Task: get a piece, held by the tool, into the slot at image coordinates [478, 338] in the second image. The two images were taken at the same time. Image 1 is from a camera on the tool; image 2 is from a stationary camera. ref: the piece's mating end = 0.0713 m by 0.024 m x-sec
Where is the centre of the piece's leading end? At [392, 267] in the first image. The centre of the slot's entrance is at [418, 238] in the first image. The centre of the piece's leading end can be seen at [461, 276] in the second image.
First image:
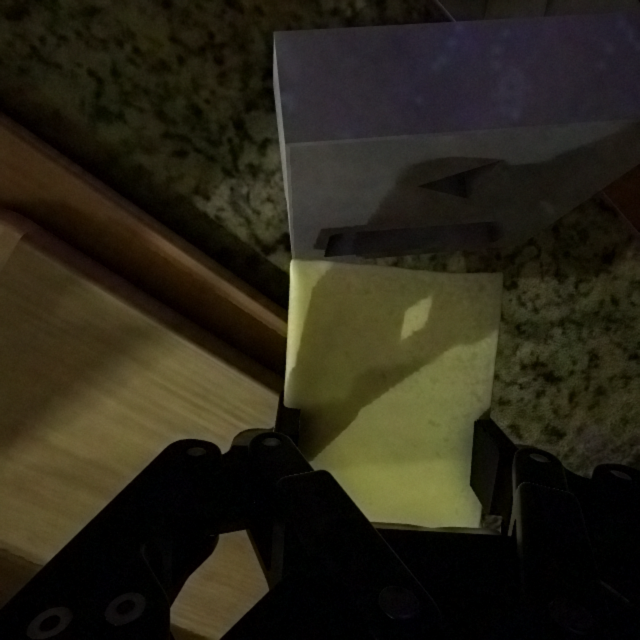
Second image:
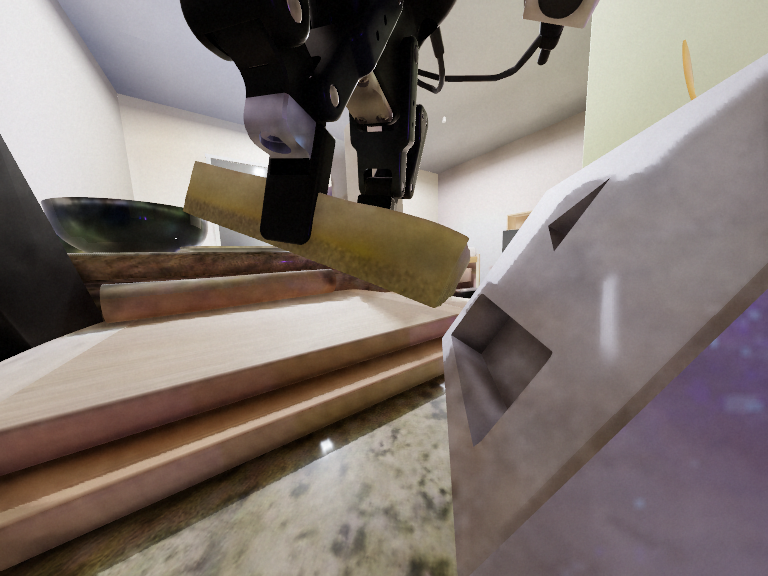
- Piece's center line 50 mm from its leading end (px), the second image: [355, 241]
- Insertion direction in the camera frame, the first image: [-0.10, -0.98, 0.17]
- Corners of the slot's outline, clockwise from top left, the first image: [328, 234], [525, 217], [494, 242], [324, 257]
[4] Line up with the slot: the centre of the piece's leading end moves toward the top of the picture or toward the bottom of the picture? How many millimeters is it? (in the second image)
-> Down, 15.9 mm
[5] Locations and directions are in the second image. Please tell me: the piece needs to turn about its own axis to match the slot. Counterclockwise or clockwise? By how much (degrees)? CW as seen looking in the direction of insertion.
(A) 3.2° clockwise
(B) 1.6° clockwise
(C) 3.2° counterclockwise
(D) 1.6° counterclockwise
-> B
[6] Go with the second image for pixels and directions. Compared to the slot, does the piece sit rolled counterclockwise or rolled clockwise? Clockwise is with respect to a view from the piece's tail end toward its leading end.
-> Counterclockwise
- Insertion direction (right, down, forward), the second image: [0.84, 0.54, -0.13]
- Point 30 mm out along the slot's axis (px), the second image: [403, 290]
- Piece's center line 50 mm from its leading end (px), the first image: [381, 408]
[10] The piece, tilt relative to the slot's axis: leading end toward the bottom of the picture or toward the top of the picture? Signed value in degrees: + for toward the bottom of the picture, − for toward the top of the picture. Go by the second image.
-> -12.3
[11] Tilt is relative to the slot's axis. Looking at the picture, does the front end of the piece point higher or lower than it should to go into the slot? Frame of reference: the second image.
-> higher
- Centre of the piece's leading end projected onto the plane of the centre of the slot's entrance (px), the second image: [493, 295]
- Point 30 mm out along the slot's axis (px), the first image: [430, 314]
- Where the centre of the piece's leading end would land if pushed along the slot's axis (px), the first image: [386, 227]
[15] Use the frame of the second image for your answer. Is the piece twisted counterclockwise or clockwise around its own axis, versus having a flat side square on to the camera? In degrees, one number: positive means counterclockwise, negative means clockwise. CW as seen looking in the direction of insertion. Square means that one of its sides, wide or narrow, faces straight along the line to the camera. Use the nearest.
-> 0.7
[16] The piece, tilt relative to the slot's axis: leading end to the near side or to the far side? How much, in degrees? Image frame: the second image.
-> Near side, 10.4°
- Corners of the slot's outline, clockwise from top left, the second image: [481, 292], [559, 350], [472, 450], [450, 334]
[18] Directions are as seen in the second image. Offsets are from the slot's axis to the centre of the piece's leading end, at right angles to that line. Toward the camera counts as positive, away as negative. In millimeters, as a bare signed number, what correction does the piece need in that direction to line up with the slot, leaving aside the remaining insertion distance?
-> 14.2
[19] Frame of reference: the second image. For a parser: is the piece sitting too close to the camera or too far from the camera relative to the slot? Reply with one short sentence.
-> It is too far from the camera.
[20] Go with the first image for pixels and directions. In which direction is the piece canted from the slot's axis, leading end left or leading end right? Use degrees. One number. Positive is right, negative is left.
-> 12.3
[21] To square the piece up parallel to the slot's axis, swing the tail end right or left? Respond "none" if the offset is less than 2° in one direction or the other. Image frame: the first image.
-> Right
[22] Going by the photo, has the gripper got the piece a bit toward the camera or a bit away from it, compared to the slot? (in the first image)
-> A bit toward the camera, 18.3 mm.
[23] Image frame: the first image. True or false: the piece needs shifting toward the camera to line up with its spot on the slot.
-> False
